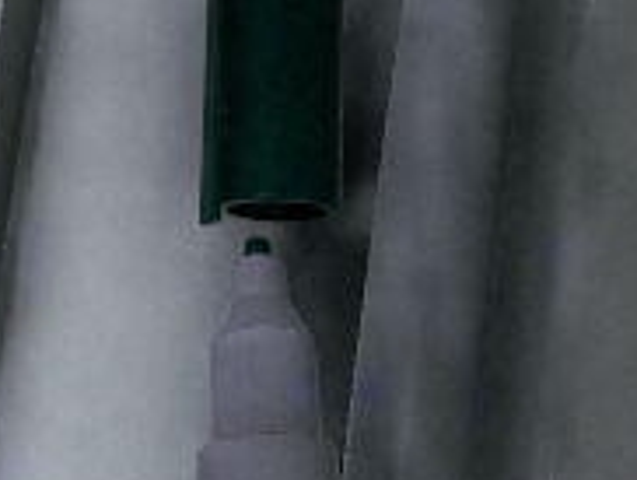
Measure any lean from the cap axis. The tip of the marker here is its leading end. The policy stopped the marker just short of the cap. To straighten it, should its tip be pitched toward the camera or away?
Its tip should be pitched toward the camera.
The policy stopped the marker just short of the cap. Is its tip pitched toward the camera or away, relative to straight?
Its tip is pitched away from the camera.
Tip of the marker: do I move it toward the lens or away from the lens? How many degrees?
Toward the lens, 19.0°
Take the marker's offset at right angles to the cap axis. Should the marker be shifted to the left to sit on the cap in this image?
No
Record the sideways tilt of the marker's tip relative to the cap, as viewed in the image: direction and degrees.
Left, 4.2°
